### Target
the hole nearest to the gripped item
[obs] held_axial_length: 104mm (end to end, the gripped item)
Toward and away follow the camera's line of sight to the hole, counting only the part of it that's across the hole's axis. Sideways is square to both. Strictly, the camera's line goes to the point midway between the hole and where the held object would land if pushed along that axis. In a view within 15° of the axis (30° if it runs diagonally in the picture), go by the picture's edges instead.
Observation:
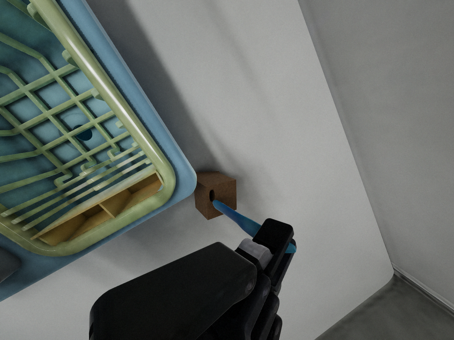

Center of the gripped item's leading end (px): (213, 202)
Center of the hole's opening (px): (212, 195)
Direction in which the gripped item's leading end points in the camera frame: [-0.61, -0.17, 0.78]
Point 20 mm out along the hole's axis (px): (219, 201)
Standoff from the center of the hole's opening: 7.0 mm
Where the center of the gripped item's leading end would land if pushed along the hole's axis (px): (210, 200)
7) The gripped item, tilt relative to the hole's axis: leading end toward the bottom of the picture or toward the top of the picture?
Down
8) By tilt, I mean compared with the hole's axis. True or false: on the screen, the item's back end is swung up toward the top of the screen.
True
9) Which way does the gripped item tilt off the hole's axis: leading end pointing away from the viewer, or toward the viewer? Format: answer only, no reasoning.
Toward
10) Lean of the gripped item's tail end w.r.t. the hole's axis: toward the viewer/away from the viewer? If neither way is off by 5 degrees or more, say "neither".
neither
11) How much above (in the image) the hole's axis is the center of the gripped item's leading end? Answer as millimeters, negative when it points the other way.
-5.8
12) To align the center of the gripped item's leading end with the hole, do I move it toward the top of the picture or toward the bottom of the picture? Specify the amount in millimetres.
Up, 5.8 mm
